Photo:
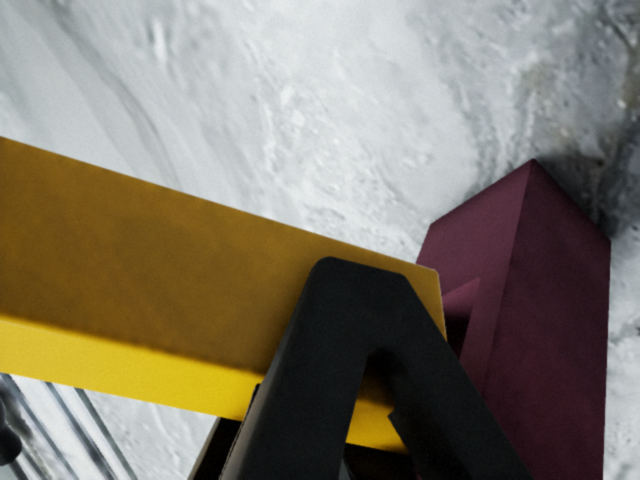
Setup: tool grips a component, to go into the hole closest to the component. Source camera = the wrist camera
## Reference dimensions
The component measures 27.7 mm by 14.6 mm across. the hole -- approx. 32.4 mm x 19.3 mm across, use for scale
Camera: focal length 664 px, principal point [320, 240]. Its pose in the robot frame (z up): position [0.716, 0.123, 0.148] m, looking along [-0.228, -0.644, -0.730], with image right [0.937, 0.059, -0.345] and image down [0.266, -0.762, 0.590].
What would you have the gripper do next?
Tilt the component's back end 25 degrees toward the top of the picture and 8 degrees away from the viewer, pivoting on its leading end. Move the component 2.2 mm toward the top of the picture and 20.3 mm away from the viewer. Then guide it straight in.
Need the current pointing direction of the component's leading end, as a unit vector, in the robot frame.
[0.85, -0.36, -0.38]
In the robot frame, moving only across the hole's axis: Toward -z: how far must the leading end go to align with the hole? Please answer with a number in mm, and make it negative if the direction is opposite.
16.5
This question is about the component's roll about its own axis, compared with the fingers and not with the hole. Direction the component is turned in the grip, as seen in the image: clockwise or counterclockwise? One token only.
counterclockwise
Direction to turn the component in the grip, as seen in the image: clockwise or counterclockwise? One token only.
clockwise
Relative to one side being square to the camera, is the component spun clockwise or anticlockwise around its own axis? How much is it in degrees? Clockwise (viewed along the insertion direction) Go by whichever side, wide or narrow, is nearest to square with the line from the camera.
35 degrees anticlockwise
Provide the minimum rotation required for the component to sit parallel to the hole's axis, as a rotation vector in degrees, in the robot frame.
[-14, -18, -14]
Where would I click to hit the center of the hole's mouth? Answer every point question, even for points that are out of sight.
[429, 347]
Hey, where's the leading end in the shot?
[425, 359]
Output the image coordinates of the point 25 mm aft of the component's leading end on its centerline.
[284, 323]
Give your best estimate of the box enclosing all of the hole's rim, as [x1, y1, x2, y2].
[373, 275, 481, 425]
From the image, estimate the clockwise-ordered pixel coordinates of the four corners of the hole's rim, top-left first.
[414, 311], [481, 275], [449, 395], [373, 425]
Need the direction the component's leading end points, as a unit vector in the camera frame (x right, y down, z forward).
[0.91, 0.28, 0.31]
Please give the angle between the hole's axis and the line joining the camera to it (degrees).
65
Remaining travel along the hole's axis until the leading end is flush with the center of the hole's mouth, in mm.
8.5 mm
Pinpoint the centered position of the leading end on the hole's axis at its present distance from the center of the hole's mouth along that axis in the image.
[400, 319]
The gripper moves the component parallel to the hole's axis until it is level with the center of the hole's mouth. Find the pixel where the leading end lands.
[460, 392]
